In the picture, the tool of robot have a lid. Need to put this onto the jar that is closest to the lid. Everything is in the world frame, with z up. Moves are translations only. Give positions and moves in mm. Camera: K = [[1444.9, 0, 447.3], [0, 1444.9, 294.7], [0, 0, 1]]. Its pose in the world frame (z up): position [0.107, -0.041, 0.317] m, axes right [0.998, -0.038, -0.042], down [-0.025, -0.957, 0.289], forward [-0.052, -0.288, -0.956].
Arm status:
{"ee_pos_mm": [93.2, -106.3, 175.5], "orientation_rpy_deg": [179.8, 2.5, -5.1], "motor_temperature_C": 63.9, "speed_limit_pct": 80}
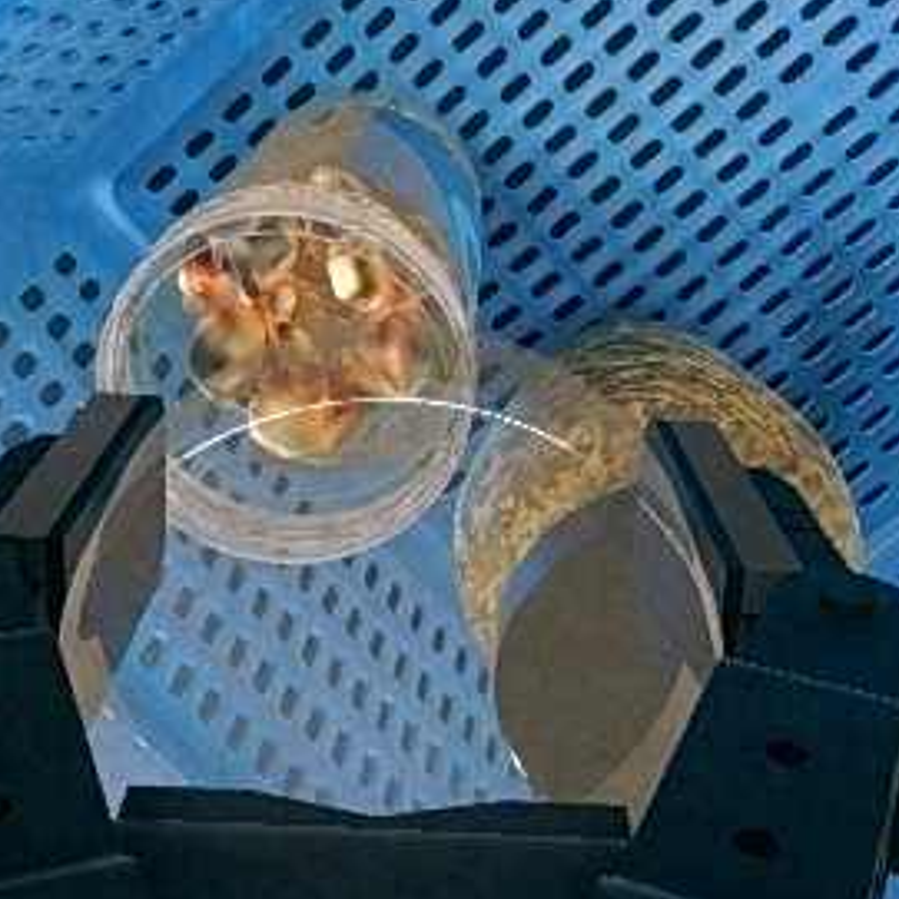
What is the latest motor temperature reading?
63.9 C
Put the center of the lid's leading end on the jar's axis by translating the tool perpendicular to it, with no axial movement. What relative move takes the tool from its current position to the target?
[-22.5, -7.8, 0.0]
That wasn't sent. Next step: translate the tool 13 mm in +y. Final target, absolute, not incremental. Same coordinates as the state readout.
[93.2, -93.3, 175.5]
